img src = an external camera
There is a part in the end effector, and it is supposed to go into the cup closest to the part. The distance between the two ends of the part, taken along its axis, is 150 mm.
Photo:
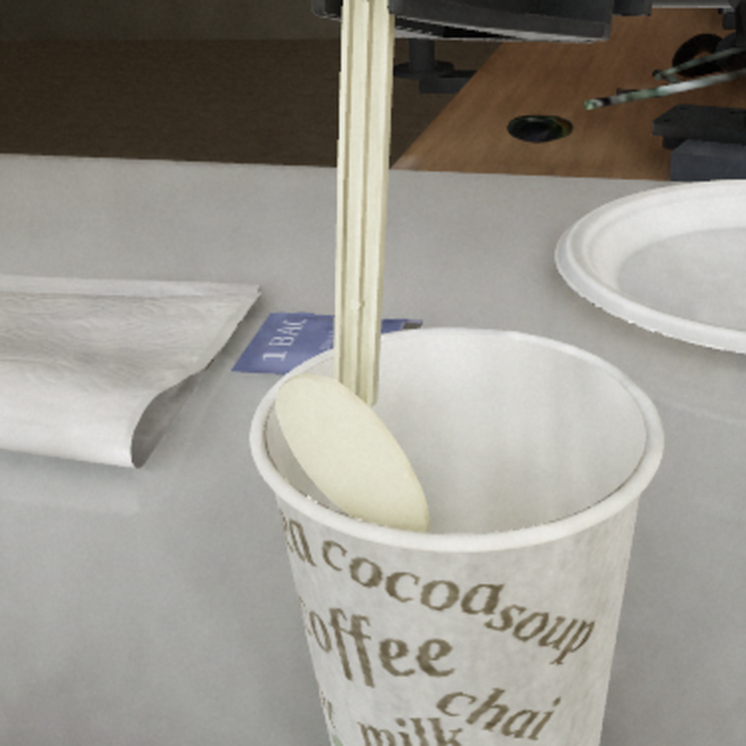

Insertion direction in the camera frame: [0.08, 0.94, 0.34]

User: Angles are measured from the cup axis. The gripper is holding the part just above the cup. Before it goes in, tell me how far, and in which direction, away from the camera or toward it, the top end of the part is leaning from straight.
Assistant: 9 degrees, away from the camera

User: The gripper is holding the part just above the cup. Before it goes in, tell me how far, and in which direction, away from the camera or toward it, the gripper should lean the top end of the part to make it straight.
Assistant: 9 degrees, toward the camera
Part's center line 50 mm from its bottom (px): (362, 173)

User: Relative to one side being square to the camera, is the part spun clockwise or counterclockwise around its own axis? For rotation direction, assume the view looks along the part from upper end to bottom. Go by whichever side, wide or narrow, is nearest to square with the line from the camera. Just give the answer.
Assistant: Clockwise
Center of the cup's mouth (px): (454, 415)
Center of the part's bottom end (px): (354, 403)
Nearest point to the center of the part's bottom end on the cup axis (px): (453, 393)

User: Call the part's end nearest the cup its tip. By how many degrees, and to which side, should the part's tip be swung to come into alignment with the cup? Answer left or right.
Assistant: 5 degrees, right

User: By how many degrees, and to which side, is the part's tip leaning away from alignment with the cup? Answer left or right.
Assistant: 5 degrees, left

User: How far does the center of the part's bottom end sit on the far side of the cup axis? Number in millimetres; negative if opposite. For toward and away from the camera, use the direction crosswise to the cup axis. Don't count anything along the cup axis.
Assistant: -3

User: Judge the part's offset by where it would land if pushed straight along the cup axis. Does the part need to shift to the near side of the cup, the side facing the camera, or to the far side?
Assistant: far
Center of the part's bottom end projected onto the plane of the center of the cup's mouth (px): (356, 425)
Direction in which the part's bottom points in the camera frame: [-0.02, 0.98, 0.20]
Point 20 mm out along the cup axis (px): (451, 332)
